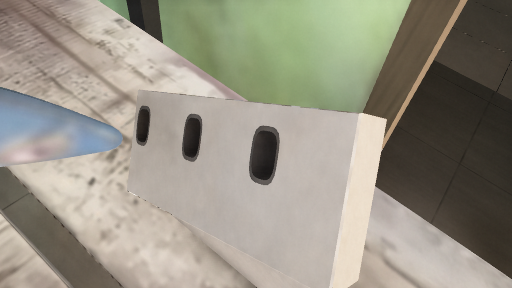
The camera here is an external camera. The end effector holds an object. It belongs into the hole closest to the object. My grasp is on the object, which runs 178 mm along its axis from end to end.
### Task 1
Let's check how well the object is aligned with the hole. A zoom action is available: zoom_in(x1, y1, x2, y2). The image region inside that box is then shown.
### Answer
zoom_in(0, 20, 260, 280)
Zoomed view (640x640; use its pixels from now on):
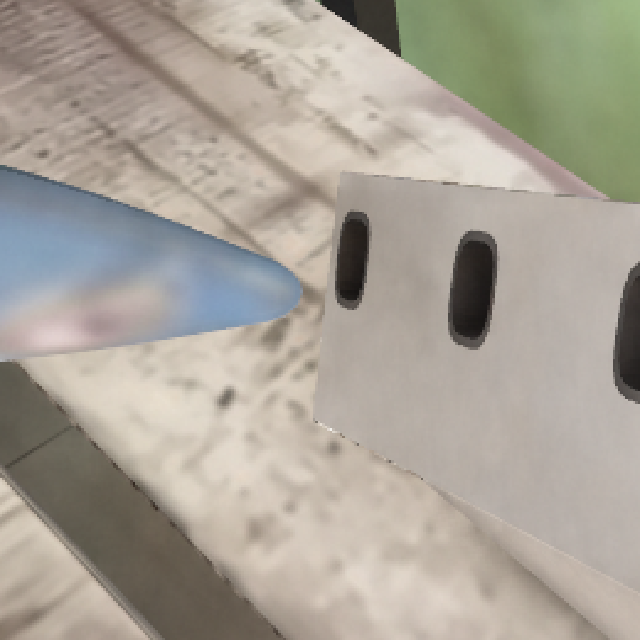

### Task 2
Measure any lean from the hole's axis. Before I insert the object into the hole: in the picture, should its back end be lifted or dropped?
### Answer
Dropped

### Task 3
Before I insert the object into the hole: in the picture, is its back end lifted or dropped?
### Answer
Lifted

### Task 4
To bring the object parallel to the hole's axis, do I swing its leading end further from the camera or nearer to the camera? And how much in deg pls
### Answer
2° nearer

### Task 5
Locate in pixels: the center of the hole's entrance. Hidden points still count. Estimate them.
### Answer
(472, 289)

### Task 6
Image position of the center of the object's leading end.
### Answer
(299, 293)

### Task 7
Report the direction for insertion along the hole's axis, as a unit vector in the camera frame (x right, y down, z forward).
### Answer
[0.65, 0.03, 0.76]

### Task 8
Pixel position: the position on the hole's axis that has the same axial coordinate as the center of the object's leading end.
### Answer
(301, 279)

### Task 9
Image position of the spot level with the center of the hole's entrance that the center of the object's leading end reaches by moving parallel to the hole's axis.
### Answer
(470, 300)
